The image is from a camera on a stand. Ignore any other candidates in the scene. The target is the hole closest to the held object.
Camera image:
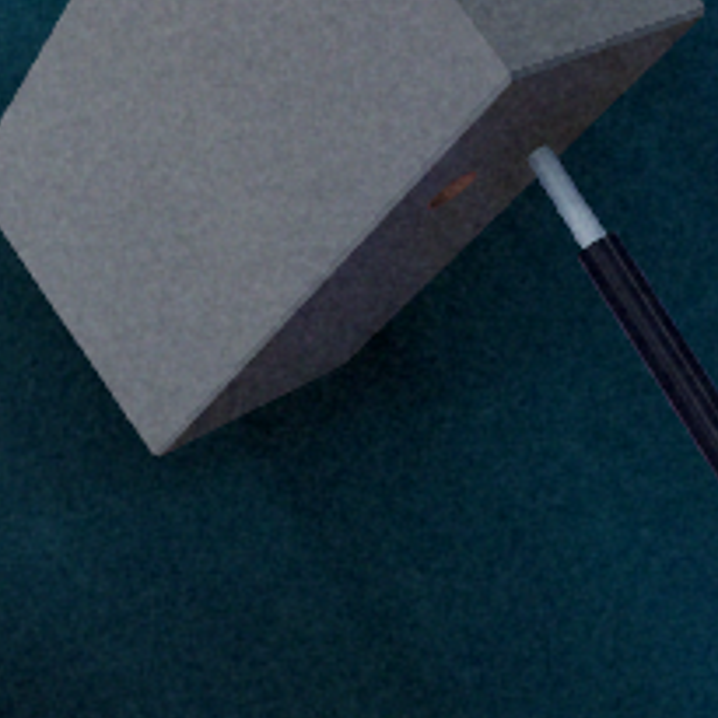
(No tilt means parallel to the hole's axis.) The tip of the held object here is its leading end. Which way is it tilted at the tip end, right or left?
right
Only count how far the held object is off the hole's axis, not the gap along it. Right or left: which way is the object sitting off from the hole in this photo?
right
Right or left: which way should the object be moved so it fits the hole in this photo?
left
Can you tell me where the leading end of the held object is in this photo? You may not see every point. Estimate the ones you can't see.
(537, 152)
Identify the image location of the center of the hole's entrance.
(452, 190)
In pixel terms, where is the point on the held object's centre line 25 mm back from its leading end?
(685, 384)
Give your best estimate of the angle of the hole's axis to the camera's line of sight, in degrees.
78°
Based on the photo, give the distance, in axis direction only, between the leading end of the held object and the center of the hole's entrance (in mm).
1.7 mm
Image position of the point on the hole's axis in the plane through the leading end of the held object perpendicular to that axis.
(462, 205)
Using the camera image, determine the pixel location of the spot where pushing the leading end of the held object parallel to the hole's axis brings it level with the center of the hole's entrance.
(526, 137)
